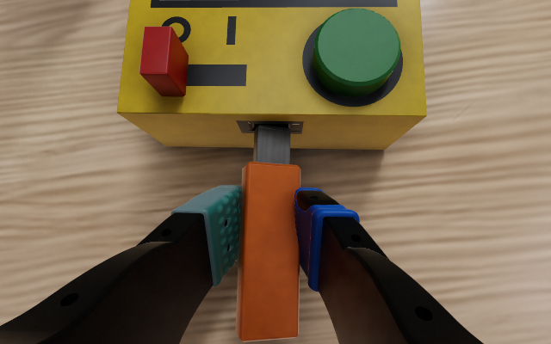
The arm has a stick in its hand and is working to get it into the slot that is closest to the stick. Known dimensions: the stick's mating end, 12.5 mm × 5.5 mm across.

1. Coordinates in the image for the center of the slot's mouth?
(270, 127)
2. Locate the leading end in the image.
(272, 127)
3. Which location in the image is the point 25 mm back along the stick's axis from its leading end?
(270, 195)
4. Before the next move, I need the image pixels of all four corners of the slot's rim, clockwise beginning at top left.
(250, 124), (290, 124), (290, 130), (252, 130)
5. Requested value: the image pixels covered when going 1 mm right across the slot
2.7
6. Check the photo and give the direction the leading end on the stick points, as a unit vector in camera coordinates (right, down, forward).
[0.02, -0.99, 0.16]
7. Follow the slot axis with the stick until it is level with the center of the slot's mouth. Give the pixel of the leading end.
(272, 125)
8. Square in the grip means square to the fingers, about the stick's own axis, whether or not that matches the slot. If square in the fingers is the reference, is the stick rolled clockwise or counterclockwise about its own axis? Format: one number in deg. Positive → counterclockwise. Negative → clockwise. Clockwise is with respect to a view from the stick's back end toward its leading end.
-18
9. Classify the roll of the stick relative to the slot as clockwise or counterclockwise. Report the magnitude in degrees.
Clockwise, 18°
